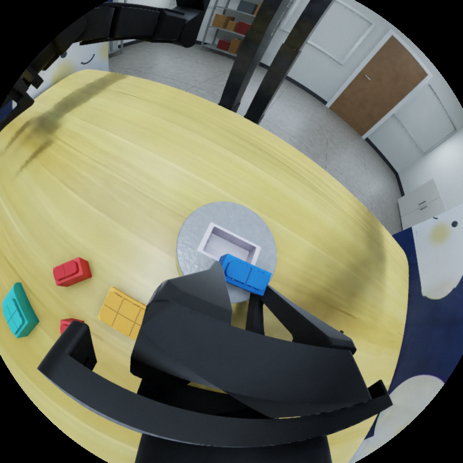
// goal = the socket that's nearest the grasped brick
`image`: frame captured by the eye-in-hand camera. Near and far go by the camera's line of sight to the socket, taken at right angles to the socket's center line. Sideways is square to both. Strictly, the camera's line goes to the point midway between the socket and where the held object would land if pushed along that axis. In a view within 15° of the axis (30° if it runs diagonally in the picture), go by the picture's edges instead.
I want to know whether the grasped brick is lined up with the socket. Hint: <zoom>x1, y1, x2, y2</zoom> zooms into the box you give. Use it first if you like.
<zoom>150, 160, 310, 320</zoom>
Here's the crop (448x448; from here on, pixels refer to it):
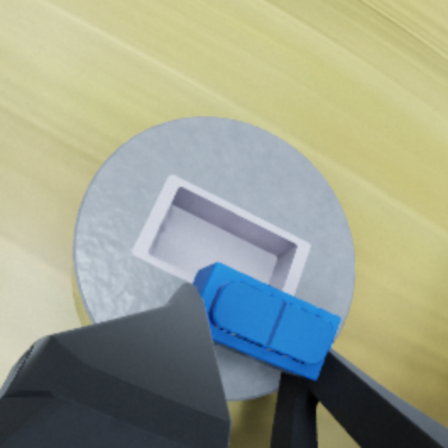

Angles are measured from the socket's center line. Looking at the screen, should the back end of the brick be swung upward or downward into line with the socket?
upward

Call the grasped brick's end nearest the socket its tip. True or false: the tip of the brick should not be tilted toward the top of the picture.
True

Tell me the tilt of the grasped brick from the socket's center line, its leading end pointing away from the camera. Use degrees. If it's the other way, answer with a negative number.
6

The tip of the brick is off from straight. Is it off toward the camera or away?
away
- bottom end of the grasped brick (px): (243, 322)
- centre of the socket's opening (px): (226, 249)
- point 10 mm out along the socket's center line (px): (238, 239)
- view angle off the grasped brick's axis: 16 deg
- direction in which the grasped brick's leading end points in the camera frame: [-0.25, 0.22, 0.94]
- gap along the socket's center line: 3.9 mm
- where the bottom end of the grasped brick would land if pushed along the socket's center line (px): (238, 324)
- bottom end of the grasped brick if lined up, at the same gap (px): (231, 245)
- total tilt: 8 deg
